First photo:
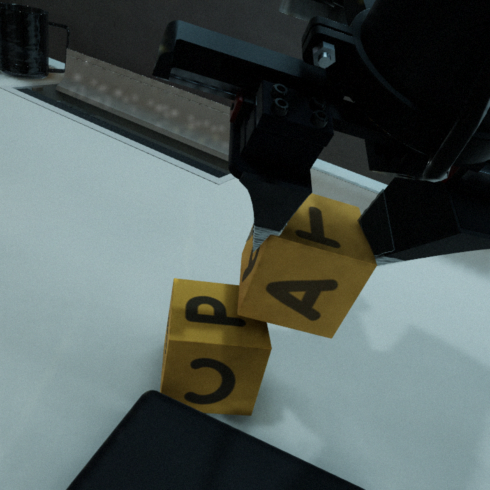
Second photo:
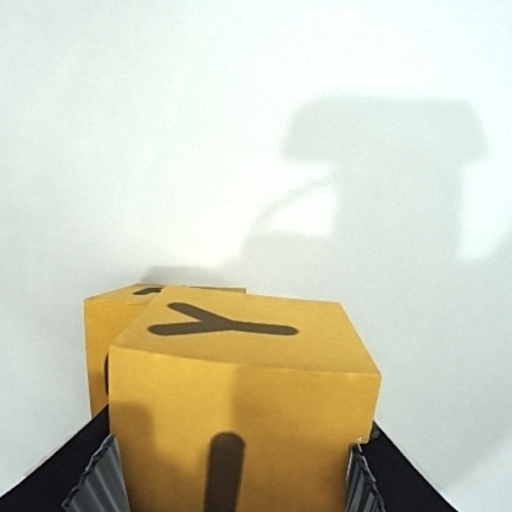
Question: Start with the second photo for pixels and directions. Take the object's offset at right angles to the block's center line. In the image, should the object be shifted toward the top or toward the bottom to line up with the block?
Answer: Toward the bottom
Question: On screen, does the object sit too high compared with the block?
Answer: Yes
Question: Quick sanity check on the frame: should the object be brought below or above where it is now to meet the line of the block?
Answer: Below
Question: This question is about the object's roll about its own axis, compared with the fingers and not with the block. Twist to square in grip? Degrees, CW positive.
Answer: -5.9°
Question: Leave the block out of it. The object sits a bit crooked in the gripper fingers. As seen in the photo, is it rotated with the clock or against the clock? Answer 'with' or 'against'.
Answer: with
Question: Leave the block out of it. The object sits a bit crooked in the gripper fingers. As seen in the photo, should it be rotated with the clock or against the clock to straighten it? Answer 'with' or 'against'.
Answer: against
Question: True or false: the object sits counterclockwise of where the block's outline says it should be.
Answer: False.
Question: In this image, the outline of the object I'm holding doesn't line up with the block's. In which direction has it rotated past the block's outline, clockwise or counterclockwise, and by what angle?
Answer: Clockwise, 6.0°.
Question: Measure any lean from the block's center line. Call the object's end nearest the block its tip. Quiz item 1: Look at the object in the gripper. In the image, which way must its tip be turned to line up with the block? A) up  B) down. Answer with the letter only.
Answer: B
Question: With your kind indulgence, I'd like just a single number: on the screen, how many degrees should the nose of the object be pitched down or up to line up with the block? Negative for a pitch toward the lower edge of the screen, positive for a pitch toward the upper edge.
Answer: -6.3°
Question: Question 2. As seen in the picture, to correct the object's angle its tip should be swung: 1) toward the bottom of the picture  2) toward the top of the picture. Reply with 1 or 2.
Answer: 1
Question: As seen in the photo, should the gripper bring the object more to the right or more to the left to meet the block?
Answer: It should bring it more to the left.
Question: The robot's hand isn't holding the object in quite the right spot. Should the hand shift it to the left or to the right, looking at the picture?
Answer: It should shift it to the left.
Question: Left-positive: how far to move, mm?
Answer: 33 mm
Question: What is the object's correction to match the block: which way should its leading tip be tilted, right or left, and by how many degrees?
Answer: Right, 5.5 degrees
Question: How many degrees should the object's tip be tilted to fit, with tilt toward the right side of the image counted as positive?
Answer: 5.5°
